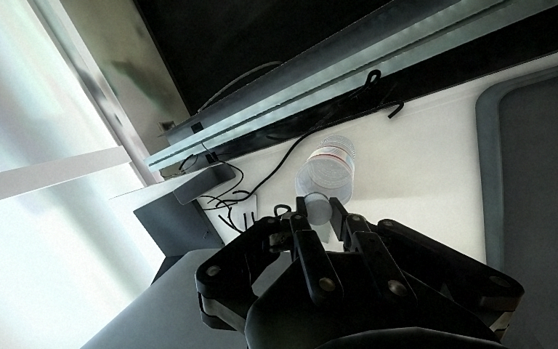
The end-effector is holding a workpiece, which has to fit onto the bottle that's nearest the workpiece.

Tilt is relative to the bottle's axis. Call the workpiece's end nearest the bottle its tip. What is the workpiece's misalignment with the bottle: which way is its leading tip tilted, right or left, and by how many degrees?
Left, 17 degrees
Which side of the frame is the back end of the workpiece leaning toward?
Right
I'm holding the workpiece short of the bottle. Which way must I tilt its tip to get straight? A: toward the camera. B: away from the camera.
A
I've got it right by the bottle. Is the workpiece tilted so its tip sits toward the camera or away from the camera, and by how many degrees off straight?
Tip away from the camera, 15°
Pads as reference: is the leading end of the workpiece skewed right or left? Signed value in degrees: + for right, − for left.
0
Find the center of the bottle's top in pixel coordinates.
(316, 200)
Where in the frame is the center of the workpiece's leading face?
(315, 205)
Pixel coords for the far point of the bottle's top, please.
(313, 209)
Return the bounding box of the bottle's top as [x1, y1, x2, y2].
[305, 190, 328, 210]
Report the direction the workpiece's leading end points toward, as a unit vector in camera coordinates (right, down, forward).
[0.04, -0.25, 0.97]
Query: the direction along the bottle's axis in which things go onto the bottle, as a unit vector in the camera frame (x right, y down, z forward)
[0.38, -0.38, 0.84]
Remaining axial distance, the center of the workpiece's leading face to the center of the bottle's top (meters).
0.0084 m
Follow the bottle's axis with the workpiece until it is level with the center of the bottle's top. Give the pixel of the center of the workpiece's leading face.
(316, 200)
